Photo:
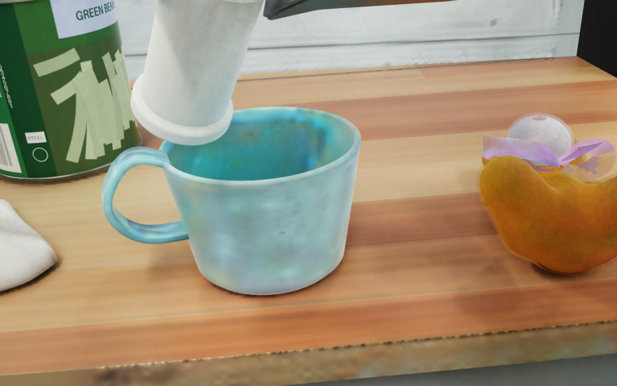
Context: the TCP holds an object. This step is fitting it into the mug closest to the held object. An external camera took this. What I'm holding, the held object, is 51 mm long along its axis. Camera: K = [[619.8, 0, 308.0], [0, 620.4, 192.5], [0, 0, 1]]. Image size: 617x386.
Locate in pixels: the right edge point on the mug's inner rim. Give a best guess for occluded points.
(352, 128)
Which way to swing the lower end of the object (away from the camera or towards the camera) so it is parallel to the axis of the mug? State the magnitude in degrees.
26 degrees towards
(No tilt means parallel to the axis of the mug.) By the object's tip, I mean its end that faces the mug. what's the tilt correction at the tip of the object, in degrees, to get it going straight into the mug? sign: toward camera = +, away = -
+26°
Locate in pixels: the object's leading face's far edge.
(186, 78)
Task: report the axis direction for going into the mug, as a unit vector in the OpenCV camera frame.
[0.05, 0.89, 0.45]
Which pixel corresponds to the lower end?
(181, 110)
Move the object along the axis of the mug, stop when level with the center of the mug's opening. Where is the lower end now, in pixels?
(185, 135)
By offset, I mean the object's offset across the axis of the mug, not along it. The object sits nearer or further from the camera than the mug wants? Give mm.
Further, 10.1 mm.
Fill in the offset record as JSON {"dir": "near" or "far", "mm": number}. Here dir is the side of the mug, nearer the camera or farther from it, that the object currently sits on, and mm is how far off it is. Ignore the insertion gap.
{"dir": "far", "mm": 10.1}
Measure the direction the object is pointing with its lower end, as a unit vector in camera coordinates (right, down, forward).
[-0.34, 0.62, 0.71]
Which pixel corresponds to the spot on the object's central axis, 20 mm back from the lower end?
(195, 57)
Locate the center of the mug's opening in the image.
(260, 139)
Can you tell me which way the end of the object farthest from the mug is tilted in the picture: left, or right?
Right
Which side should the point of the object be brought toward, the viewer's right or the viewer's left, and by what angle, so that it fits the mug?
The viewer's right, 18°
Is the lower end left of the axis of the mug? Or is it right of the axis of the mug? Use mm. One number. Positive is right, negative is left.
-21.8
